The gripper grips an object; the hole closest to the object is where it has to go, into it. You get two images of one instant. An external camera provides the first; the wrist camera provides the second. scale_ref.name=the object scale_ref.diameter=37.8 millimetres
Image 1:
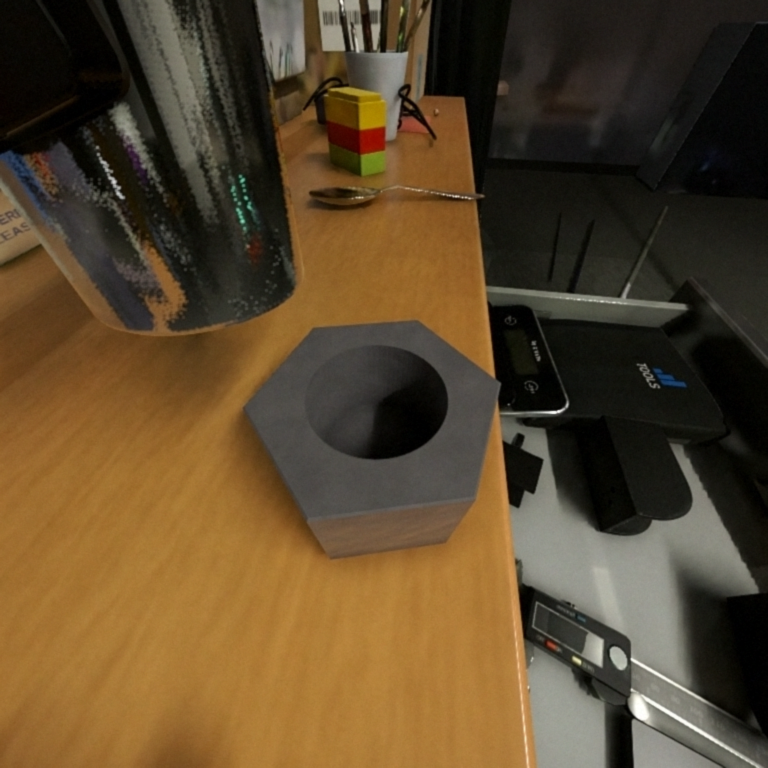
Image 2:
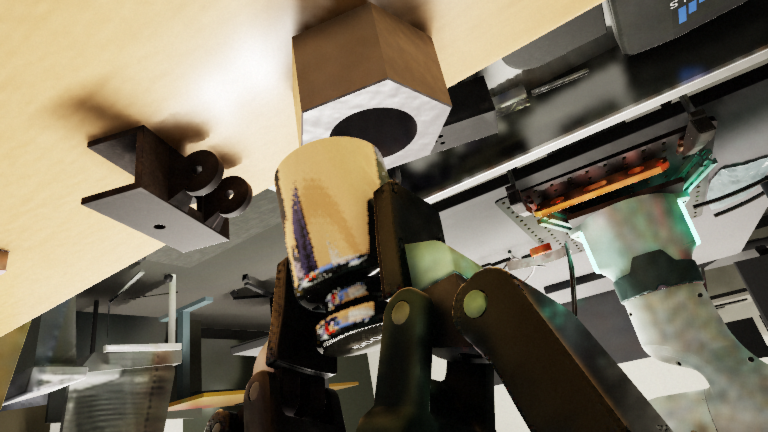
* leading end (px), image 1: [210, 285]
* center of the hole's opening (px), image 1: [376, 393]
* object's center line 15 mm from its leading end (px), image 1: [175, 200]
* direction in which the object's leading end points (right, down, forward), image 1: [-0.01, 0.73, 0.68]
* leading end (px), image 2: [329, 171]
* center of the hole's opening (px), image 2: [373, 136]
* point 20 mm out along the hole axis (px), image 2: [381, 176]
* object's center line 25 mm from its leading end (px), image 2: [345, 233]
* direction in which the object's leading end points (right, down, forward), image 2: [-0.26, -0.84, 0.47]
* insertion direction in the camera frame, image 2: [-0.18, -0.90, 0.41]
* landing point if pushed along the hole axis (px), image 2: [319, 102]
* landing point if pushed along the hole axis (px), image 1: [256, 382]
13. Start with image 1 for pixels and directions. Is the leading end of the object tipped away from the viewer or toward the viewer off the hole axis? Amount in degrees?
7 degrees toward
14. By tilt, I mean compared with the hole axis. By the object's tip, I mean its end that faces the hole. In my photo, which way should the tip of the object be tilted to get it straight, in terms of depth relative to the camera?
Away from the camera
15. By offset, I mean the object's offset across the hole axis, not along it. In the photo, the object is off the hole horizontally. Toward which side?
The left side
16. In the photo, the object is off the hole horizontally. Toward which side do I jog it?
The right side
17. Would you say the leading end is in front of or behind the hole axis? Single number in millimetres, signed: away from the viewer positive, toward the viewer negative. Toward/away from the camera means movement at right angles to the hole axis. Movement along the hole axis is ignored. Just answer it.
+15
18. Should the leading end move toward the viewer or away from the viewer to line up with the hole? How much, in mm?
15 mm toward
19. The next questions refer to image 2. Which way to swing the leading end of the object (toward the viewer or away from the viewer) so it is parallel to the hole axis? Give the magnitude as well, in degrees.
5 degrees toward
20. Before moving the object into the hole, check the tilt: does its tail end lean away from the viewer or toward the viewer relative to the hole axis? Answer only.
toward
